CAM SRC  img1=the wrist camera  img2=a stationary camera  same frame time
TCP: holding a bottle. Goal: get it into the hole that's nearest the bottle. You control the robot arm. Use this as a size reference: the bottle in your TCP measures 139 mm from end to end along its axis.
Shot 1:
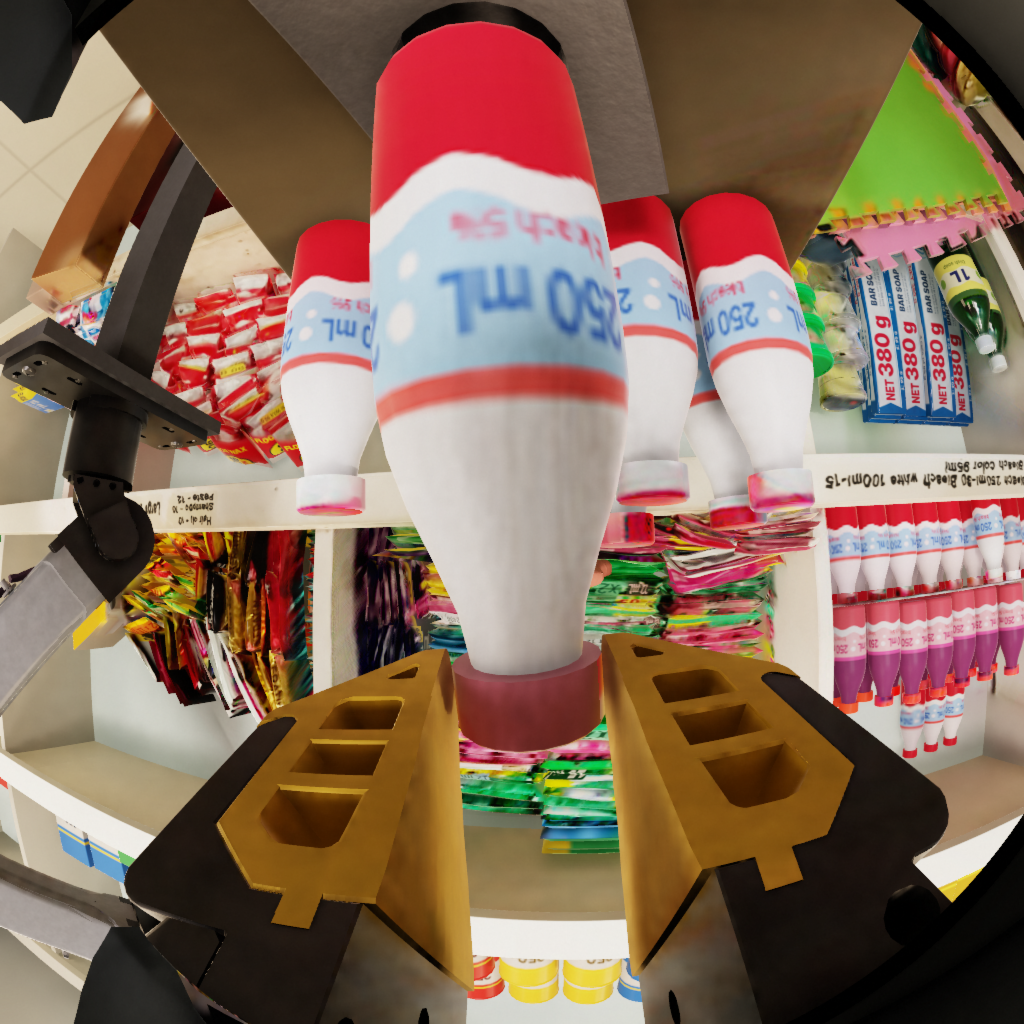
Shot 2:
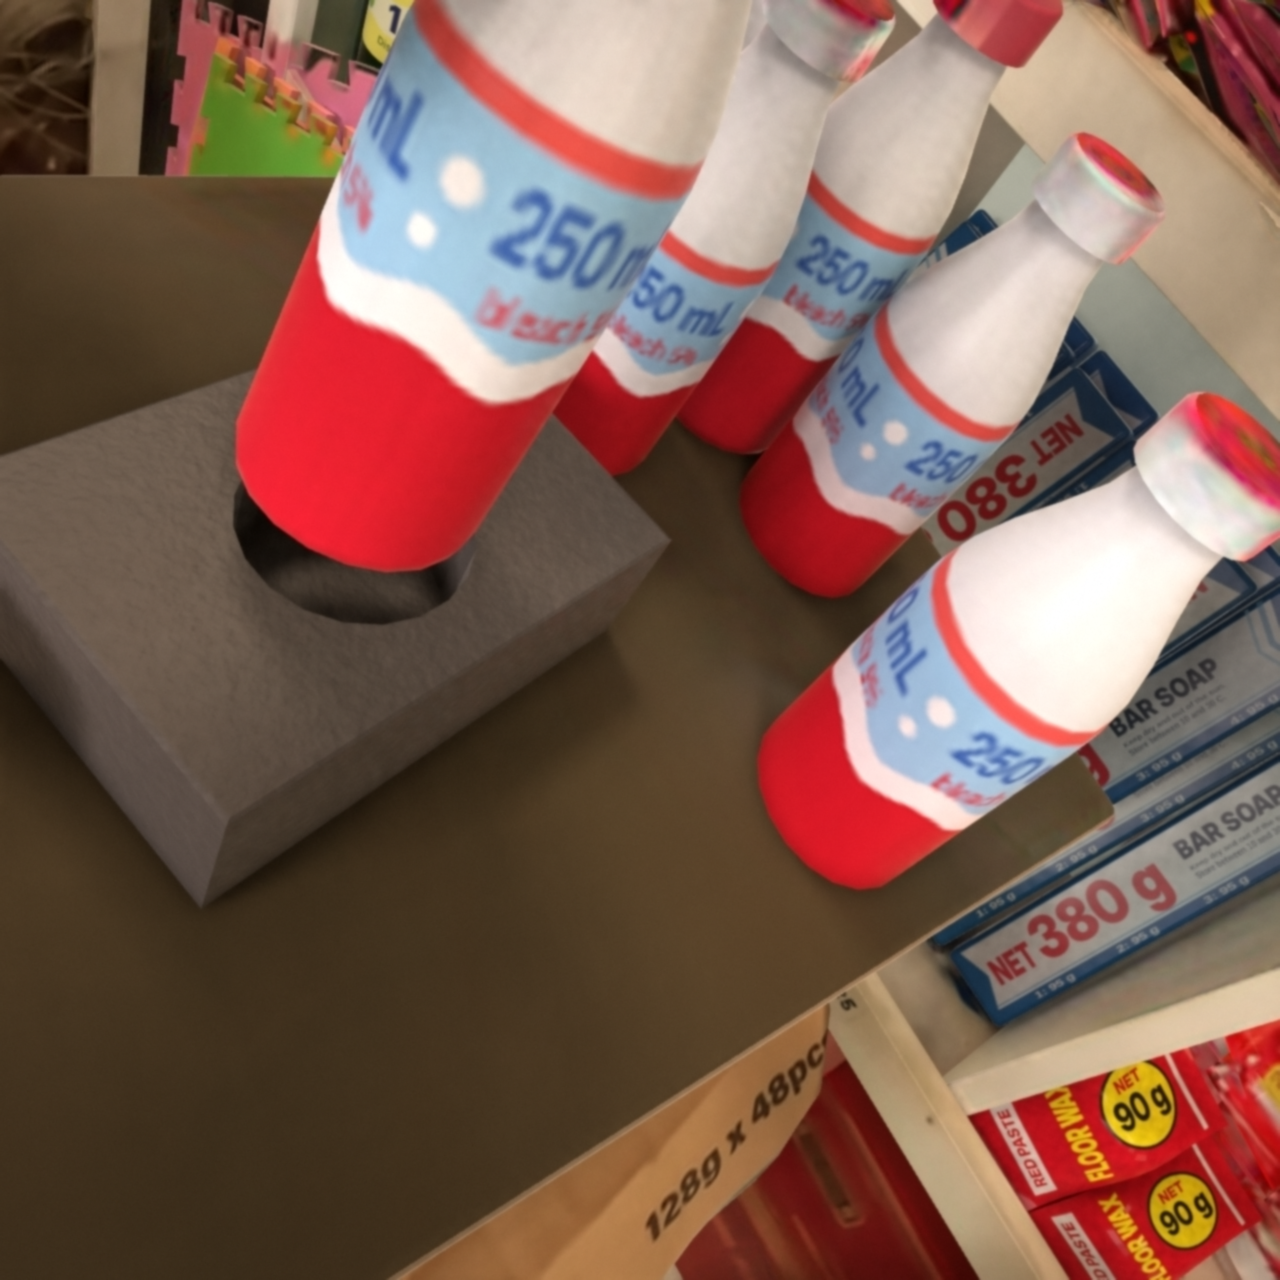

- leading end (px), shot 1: (474, 88)
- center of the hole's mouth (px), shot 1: (478, 78)
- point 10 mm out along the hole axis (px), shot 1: (477, 95)
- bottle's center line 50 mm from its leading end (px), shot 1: (489, 254)
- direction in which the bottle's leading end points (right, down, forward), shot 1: [-0.09, -1.00, 0.01]
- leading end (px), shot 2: (355, 486)
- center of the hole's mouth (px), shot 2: (360, 523)
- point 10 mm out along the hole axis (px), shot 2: (371, 491)
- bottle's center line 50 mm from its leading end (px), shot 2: (470, 265)
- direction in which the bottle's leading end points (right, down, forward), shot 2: [-0.52, 0.61, 0.60]
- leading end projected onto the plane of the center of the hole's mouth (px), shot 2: (341, 527)
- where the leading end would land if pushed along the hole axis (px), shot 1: (476, 66)
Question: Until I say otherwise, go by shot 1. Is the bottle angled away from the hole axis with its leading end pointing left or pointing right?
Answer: left
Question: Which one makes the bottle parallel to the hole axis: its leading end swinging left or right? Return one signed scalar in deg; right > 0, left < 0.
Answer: 6
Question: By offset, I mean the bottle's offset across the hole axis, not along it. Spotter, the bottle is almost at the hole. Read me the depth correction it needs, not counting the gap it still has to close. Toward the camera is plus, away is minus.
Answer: -3.7 mm
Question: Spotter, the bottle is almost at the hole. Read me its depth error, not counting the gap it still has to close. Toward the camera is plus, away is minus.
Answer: +3.7 mm
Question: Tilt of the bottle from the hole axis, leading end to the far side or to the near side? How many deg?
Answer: near side, 10°
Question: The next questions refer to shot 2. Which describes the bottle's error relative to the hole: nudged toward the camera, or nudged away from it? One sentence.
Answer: It's nudged toward the camera.
